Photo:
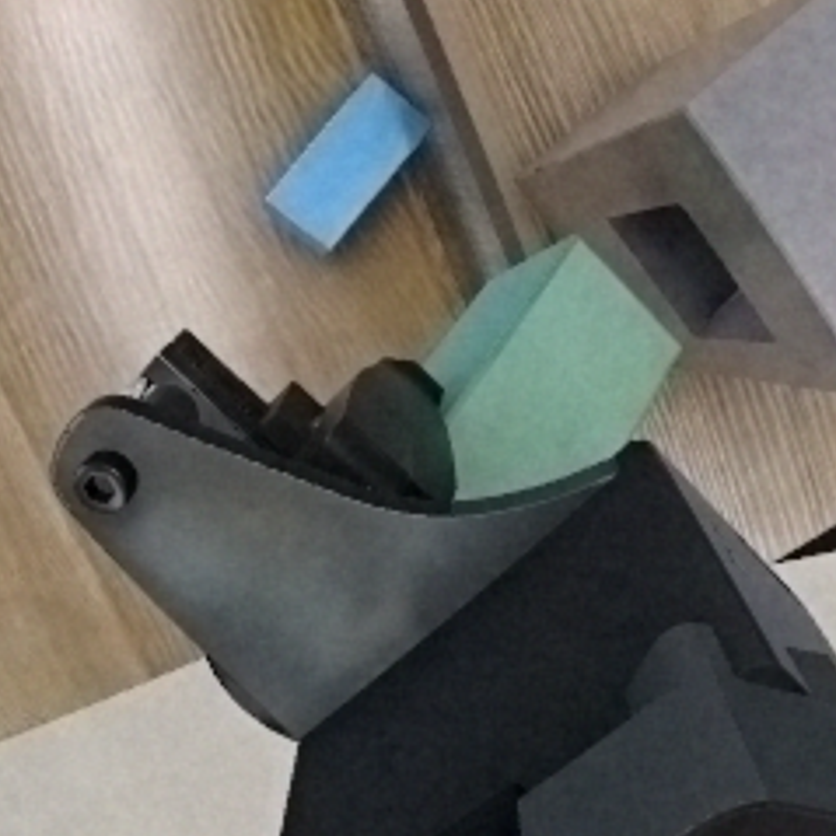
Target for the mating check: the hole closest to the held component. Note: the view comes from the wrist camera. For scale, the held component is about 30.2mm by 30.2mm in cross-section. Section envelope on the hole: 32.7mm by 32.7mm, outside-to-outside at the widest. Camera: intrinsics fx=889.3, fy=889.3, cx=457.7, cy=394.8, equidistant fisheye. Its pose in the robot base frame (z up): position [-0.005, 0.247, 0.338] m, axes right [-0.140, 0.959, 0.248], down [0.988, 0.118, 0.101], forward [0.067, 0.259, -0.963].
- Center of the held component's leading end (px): [584, 310]
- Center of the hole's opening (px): [688, 276]
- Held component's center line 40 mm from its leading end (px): [478, 470]
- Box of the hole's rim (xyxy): [605, 202, 778, 343]
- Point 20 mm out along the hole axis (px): [617, 343]
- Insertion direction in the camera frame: [0.74, -0.67, 0.12]
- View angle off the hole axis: 67.0 deg
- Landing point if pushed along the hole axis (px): [656, 244]
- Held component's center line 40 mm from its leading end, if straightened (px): [428, 452]

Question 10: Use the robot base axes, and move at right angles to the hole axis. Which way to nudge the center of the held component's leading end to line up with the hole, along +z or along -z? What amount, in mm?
+z, 3.4 mm

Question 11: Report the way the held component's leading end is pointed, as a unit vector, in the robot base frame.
[-0.76, 0.53, -0.39]

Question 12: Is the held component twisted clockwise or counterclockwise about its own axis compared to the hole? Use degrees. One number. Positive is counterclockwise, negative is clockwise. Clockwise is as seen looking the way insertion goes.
0.4

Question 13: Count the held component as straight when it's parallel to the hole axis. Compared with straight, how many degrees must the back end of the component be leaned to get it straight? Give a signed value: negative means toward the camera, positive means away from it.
+20.3°

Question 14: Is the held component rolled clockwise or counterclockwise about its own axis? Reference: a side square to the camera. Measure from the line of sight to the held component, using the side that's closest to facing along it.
Clockwise

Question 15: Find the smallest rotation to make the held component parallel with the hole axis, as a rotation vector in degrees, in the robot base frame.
[15, 17, -6]

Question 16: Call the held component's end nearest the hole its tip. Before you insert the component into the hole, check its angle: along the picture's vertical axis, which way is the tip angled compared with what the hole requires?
Up

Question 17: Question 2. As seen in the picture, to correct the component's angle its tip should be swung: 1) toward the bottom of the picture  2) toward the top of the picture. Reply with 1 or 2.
1

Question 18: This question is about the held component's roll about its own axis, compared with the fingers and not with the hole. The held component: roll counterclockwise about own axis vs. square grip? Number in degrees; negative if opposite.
-1.1
